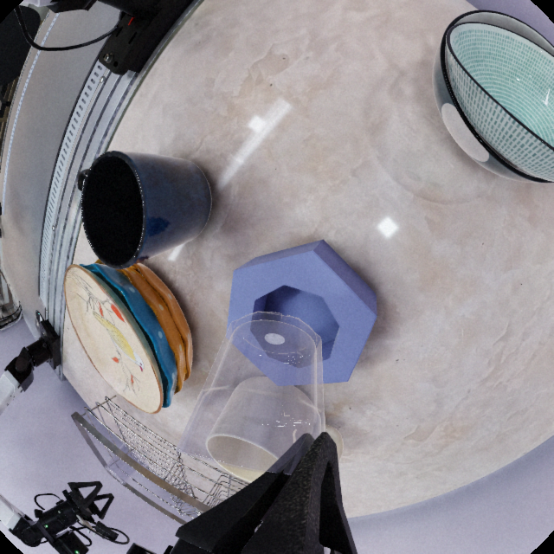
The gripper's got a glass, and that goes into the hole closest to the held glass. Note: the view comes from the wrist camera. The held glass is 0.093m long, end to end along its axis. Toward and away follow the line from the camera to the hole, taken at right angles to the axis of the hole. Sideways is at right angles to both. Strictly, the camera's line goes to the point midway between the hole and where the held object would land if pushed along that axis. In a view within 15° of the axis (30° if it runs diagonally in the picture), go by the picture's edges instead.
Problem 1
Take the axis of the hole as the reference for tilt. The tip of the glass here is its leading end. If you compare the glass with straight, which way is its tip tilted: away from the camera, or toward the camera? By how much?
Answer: Toward the camera, 20 degrees

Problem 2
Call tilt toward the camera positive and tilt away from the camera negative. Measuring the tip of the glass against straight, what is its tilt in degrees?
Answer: +20°

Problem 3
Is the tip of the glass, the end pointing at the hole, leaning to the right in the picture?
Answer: No

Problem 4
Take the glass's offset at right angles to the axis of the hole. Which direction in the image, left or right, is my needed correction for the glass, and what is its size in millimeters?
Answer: Right, 9 mm
